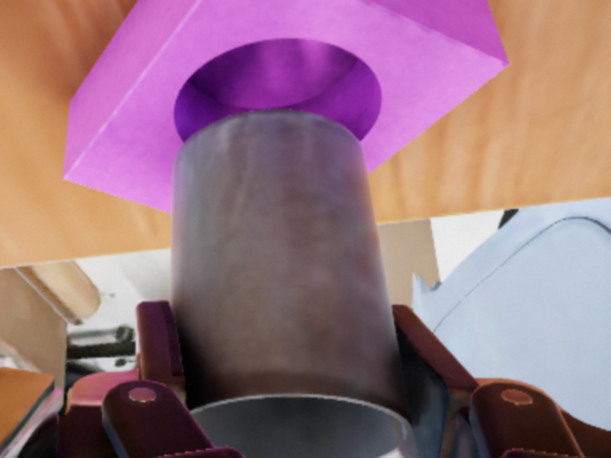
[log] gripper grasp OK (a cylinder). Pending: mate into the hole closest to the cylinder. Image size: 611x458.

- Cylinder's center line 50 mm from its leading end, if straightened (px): [284, 376]
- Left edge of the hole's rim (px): [174, 124]
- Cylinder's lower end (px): [266, 169]
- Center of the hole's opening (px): [275, 113]
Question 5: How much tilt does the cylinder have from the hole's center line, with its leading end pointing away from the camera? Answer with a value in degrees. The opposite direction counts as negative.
-0.7
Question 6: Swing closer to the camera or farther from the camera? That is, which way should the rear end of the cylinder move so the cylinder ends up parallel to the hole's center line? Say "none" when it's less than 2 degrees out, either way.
none
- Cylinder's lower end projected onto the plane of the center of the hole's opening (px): [265, 152]
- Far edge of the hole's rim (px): [280, 173]
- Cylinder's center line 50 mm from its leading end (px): [282, 377]
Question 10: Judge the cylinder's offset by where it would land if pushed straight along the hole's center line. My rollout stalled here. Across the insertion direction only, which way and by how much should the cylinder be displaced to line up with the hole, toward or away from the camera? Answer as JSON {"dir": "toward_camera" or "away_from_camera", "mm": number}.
{"dir": "toward_camera", "mm": 13.5}
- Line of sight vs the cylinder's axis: 53.6 degrees
